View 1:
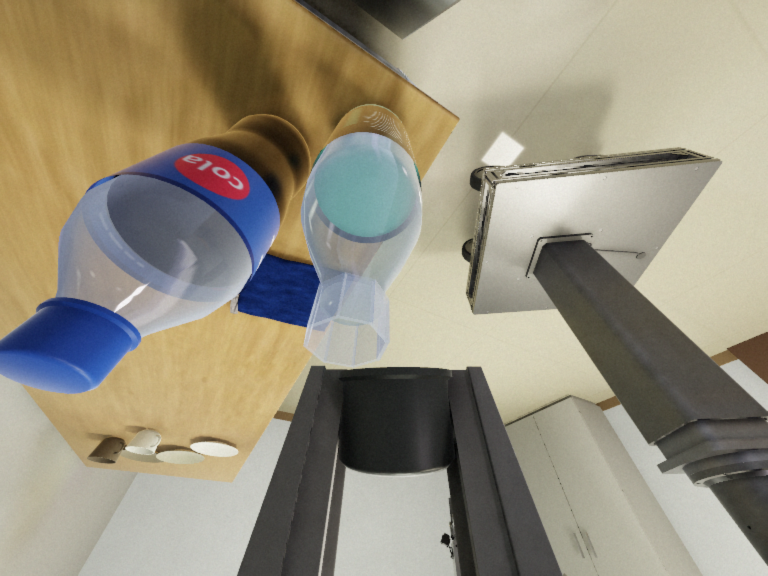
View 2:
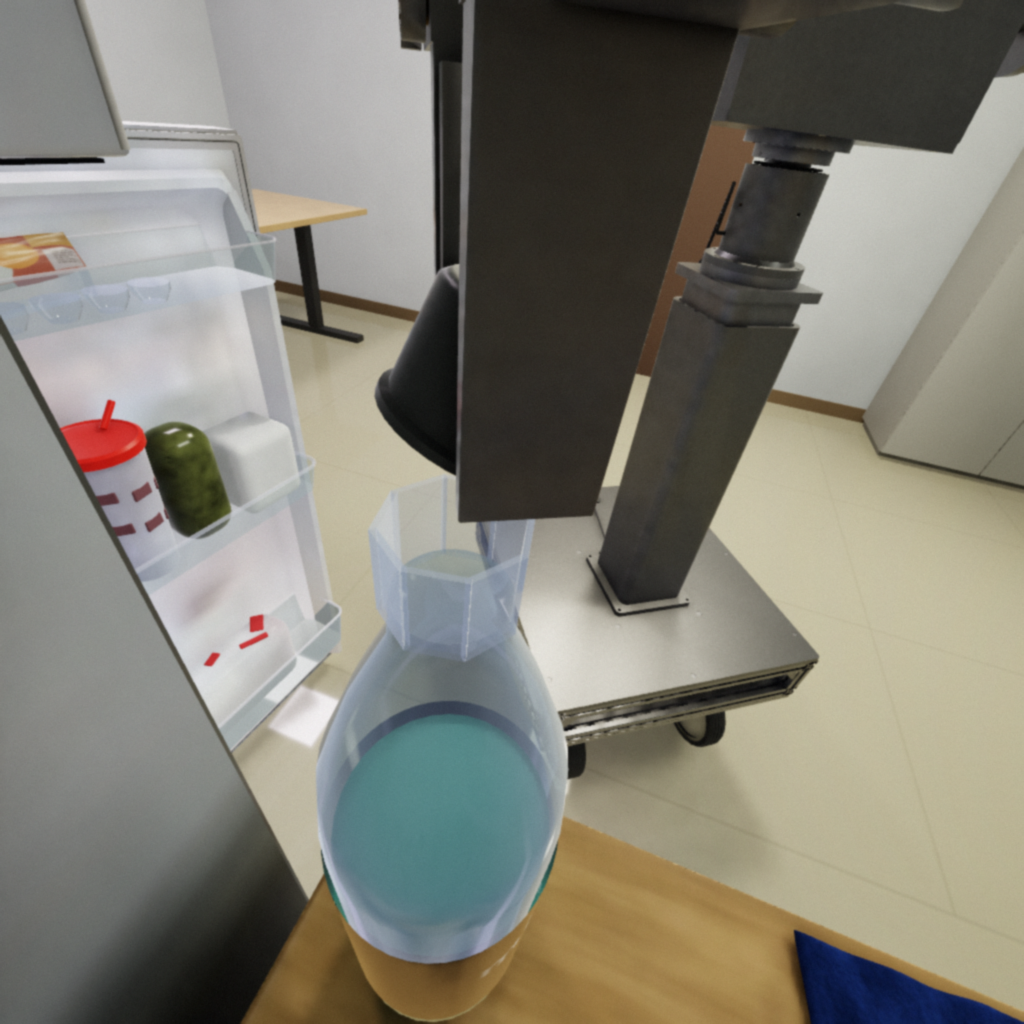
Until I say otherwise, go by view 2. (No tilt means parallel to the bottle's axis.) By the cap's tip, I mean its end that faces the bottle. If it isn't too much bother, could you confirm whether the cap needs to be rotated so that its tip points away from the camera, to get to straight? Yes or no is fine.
Yes
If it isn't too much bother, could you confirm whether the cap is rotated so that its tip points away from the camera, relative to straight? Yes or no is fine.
No
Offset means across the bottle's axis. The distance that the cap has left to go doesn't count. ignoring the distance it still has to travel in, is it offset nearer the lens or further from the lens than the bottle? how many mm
further from the lens, 17.6 mm
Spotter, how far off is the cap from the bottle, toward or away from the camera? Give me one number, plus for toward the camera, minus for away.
-17.6 mm
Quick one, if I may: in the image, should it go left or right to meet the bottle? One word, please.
left
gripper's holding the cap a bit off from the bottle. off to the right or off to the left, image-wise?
to the right
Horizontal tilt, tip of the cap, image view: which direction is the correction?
Right
